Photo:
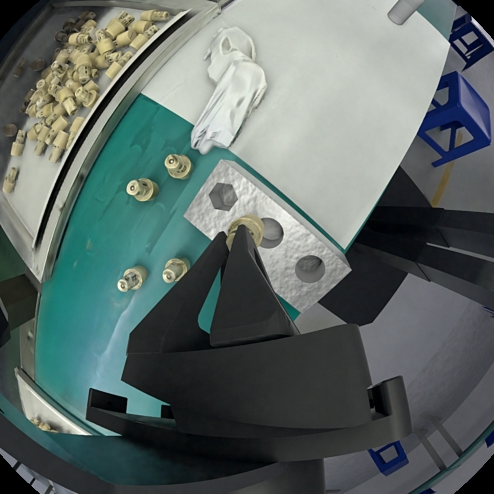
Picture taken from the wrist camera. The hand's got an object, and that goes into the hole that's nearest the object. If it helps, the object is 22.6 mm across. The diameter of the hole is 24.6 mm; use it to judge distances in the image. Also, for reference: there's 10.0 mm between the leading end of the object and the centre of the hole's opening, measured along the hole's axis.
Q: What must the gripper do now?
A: Shift the object 10.9 mm right and 6.1 mm toward the bottom of the picture. Then slide it straight in.
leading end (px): (250, 227)
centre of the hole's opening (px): (267, 233)
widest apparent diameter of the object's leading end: 28 px
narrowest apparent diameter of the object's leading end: 26 px
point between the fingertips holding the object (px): (236, 235)
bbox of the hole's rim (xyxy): [251, 217, 283, 248]
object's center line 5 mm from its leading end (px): (249, 229)
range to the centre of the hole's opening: 16.7 cm
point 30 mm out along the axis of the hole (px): (260, 245)
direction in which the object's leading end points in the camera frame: [0.22, -0.33, 0.92]
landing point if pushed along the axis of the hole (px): (253, 224)
